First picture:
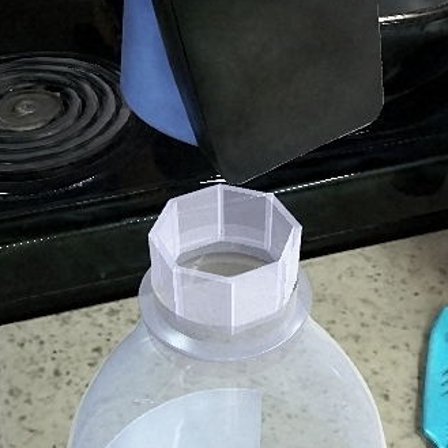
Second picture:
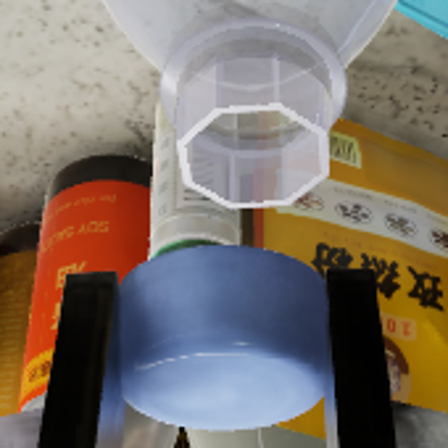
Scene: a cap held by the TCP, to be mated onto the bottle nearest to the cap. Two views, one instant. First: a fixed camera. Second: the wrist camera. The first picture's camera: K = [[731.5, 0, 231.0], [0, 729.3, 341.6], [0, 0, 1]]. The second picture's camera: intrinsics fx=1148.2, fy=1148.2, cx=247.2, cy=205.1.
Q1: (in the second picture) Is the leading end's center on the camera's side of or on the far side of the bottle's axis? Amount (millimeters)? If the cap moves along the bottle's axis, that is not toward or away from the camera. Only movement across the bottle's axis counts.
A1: camera's side, 0.2 mm
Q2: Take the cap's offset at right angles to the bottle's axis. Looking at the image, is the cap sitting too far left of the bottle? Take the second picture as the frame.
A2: Yes
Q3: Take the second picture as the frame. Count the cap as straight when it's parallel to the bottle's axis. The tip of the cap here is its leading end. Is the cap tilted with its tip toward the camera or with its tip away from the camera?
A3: It's tilted 8° with its tip toward the camera.
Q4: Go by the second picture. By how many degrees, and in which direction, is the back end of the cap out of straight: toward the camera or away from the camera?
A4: 8°, away from the camera
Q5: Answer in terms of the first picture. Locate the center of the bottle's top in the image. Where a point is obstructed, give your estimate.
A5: [225, 230]
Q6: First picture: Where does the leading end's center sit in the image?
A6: [235, 93]
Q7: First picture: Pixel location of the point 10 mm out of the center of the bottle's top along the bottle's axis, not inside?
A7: [224, 183]
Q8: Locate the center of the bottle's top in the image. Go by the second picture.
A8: [254, 158]
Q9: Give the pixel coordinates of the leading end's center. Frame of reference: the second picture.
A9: [223, 298]
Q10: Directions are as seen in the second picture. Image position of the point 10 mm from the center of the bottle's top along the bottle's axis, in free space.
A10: [255, 204]
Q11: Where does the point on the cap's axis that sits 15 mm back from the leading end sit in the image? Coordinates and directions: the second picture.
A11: [223, 391]
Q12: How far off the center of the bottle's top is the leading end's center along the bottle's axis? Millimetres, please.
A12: 29.0 mm
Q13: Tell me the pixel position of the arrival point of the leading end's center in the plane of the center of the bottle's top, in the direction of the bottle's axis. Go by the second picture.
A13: [223, 158]
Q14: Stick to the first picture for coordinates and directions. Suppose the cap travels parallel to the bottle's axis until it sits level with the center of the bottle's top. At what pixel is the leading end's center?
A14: [235, 248]
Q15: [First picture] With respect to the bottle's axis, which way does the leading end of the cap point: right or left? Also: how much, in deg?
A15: left, 7°
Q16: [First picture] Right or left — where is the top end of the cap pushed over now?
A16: It is pushed over to the right.
